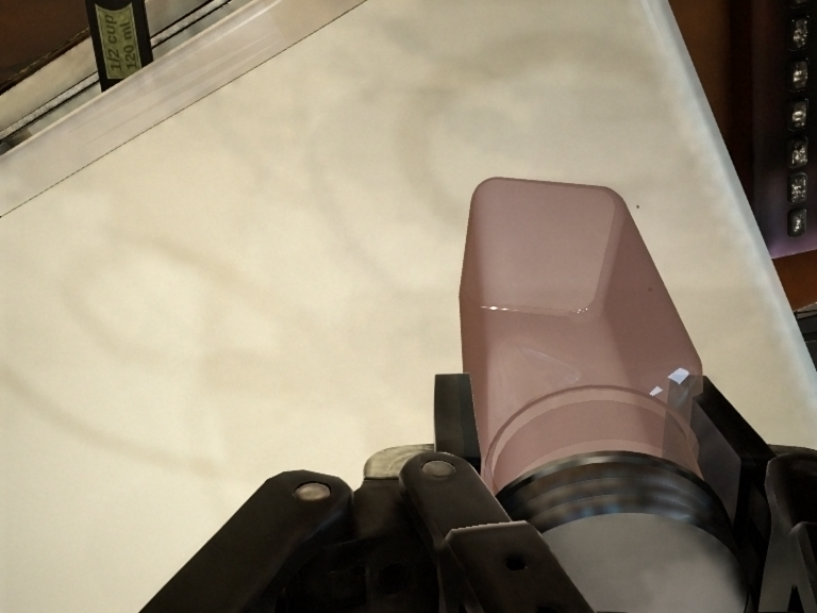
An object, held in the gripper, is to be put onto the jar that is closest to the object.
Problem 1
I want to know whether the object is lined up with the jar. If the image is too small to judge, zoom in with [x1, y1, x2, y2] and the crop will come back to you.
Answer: [390, 193, 810, 613]
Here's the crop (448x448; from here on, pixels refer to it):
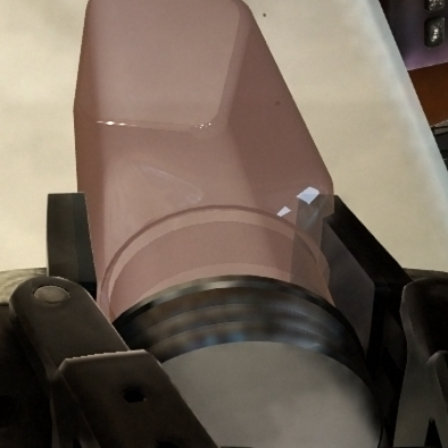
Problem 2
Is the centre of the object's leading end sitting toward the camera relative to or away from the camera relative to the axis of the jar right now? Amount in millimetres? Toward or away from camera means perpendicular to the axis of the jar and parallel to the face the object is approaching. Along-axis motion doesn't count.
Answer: Away, 0.5 mm
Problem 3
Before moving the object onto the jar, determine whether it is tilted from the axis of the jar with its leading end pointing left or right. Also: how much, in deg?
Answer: Left, 2.3°
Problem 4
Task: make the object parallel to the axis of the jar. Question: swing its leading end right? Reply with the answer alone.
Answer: Yes
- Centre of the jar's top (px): (227, 352)
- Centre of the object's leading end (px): (221, 381)
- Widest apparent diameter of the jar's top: 231 px
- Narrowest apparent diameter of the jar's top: 165 px
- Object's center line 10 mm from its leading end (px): (232, 432)
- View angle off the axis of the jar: 45.7°
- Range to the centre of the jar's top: 15.3 cm
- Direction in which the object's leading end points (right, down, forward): [0.03, -0.51, 0.86]
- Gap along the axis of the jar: 5.5 mm
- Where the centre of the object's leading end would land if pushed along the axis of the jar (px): (217, 355)
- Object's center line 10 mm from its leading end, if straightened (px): (230, 432)
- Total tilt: 2.3°
